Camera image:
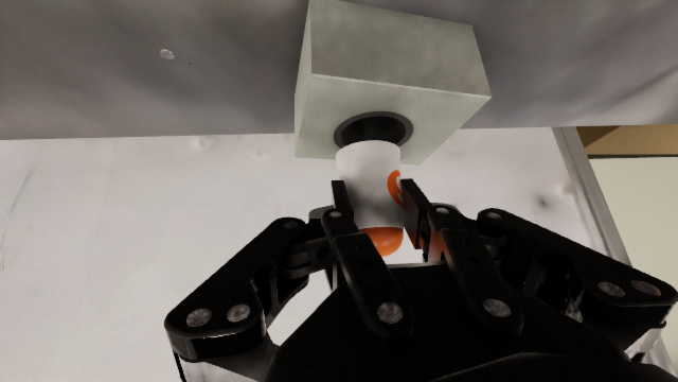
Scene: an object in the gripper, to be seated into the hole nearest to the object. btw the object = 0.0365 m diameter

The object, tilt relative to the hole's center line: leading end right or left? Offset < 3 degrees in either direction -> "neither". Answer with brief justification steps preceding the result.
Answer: Leading end at (367, 155)
50 mm back along its center line: (375, 243)
If it were straight, that would be at (375, 242)
The difference has a component of 0.4 px left
At about 1.95 px/mm, that's 0.4 / 1.95 = 0.2 mm
Its tail end leans asin(0.2 / 50) = 0° that way
=> neither
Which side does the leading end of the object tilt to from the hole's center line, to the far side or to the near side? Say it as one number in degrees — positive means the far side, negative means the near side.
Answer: -4
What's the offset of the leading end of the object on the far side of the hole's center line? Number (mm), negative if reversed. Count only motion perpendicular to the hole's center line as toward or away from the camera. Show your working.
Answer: Leading end at (367, 155), hole at (373, 135)
Gap along the axis ≈ 11.4 mm
Pushed straight in, it lands at (366, 137)
Its miss has a component of 1.4 px to the far side
Scale that way ≈ 0.9 px/mm
Offset = 1.4 / 0.9 = 1.6 mm
=> +1.6
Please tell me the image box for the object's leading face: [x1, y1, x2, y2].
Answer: [335, 140, 400, 167]
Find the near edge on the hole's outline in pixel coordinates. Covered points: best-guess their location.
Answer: (371, 116)
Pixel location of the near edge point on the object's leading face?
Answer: (365, 140)
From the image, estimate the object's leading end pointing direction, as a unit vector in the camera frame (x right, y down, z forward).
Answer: [-0.05, -0.95, 0.31]
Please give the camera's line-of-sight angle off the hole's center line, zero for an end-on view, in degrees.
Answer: 59 degrees
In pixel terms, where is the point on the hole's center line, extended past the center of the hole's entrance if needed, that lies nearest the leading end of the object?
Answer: (374, 153)
